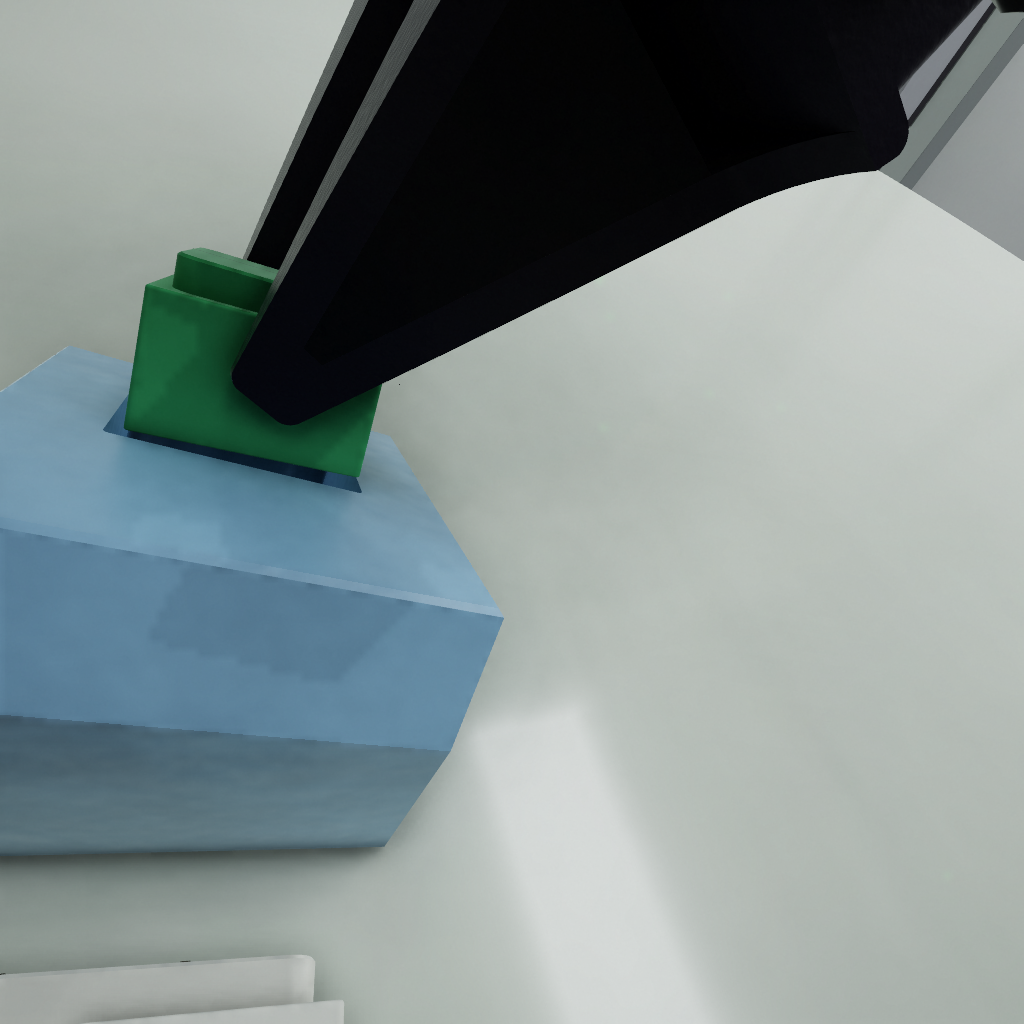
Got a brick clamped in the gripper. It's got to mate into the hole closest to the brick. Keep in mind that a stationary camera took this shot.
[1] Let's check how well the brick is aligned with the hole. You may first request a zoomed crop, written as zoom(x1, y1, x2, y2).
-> zoom(20, 250, 540, 770)
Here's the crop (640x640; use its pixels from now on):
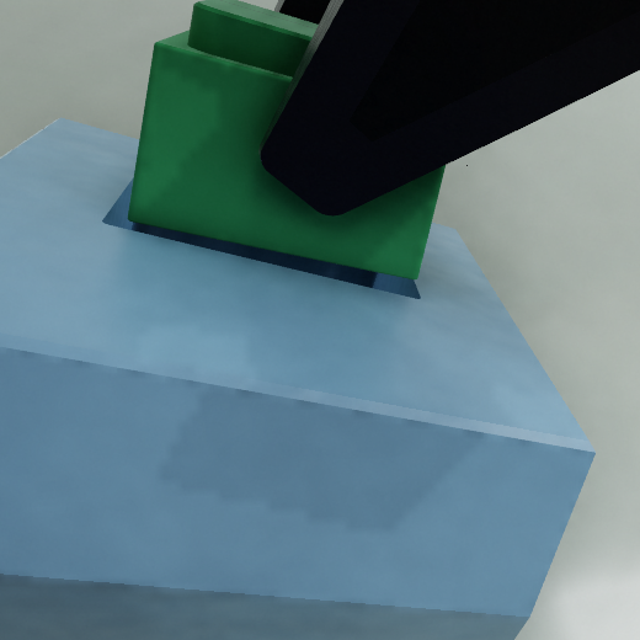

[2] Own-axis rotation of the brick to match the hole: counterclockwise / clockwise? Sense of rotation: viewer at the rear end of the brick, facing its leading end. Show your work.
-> Across its leading end, its midline runs from (154, 187) to (409, 244)
Matched to the hole, that would run from (153, 189) to (408, 242)
So it's rolled about 3° clockwise
So: counterclockwise

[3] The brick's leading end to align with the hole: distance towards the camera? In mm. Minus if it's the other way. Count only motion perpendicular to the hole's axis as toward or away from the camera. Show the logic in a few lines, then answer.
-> Leading end at (288, 217), hole at (275, 223)
Gap along the axis ≈ 1.6 mm
Pushed straight in, it lands at (285, 228)
Its miss has a component of 2.3 px closer to the camera
Scale that way ≈ 2.0 px/mm
Offset = 2.3 / 2.0 = 1.2 mm
So: -1.2

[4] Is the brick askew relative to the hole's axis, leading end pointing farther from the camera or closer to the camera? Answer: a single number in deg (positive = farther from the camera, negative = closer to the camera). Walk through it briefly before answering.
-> If it were straight, the brick would be seen about 75° from end-on
It's seen about 75° from end-on
Its rear end leans 75 - 75 = 0°
So: 0

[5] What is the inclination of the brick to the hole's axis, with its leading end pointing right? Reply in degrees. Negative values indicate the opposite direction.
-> 3

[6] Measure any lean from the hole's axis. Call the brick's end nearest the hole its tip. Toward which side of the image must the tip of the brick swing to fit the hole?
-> Left

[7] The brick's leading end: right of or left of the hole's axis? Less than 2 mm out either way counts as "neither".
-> neither

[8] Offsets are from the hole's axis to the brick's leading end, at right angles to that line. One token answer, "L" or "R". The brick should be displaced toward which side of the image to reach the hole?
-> L

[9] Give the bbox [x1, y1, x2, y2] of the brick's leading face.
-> [125, 162, 418, 281]

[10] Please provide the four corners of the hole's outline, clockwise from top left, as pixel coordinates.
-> (148, 156), (391, 224), (421, 300), (100, 222)

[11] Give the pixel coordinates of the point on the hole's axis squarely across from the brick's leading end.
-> (278, 212)
